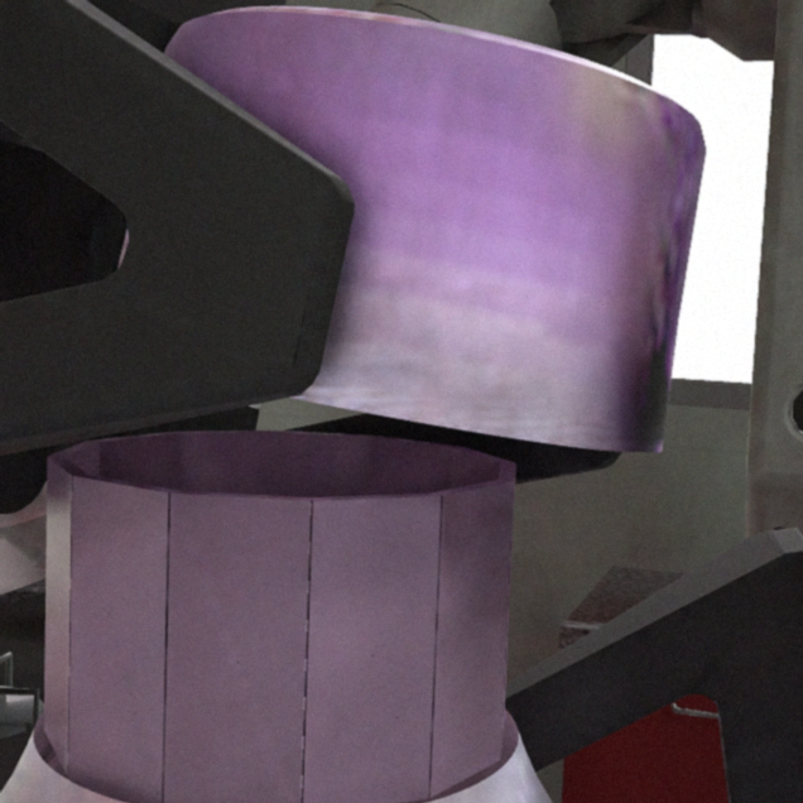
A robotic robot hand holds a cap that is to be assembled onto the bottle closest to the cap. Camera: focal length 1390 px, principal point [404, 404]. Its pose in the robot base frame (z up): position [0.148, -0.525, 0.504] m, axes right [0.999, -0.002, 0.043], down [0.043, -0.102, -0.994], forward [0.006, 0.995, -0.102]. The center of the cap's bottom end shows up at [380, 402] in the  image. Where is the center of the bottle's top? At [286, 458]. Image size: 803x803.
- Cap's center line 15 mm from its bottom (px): [412, 232]
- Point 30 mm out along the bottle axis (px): [298, 125]
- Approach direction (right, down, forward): [-0.04, 0.99, 0.10]
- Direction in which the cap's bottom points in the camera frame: [-0.18, 0.98, 0.04]
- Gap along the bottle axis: 6.1 mm
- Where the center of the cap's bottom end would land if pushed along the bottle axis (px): [377, 471]
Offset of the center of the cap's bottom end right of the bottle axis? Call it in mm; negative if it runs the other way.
8.1
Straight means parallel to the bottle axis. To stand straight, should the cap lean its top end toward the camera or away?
toward
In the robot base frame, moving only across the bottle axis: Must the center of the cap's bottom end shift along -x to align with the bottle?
Yes
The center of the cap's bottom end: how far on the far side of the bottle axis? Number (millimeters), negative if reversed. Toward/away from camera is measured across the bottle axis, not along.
-5.8
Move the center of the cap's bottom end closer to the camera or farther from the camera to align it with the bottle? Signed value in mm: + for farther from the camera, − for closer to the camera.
5.8
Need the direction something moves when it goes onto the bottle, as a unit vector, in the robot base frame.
[0.00, 0.00, -1.00]
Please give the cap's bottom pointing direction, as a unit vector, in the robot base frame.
[-0.14, -0.06, -0.99]
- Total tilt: 9 deg
